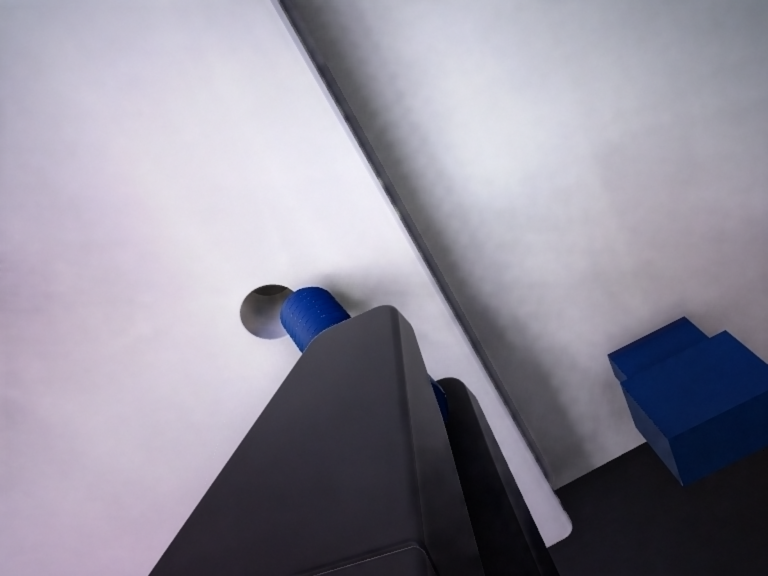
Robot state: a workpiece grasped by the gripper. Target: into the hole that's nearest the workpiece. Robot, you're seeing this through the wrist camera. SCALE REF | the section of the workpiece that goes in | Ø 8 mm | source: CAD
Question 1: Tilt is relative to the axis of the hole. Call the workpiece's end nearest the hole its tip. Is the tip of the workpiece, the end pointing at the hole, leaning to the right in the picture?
No

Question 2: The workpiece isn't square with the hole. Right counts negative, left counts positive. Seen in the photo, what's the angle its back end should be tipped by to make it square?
15°

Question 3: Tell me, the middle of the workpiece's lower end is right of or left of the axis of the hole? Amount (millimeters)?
right, 5 mm

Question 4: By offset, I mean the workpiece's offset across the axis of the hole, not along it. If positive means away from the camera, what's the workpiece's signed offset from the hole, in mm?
-2 mm

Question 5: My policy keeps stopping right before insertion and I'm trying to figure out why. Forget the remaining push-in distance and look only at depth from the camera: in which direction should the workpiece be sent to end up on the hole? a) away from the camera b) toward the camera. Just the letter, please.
a
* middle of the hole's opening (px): (272, 312)
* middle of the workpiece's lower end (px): (306, 310)
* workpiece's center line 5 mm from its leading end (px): (320, 326)
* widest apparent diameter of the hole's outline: 62 px
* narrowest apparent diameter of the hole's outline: 53 px
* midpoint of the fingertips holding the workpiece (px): (383, 357)
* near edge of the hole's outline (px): (267, 285)
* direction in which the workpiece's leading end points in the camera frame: [-0.45, -0.43, 0.79]
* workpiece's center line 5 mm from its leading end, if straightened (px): (310, 327)
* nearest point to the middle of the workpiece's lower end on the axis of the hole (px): (273, 325)
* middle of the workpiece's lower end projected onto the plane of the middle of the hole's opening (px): (304, 297)
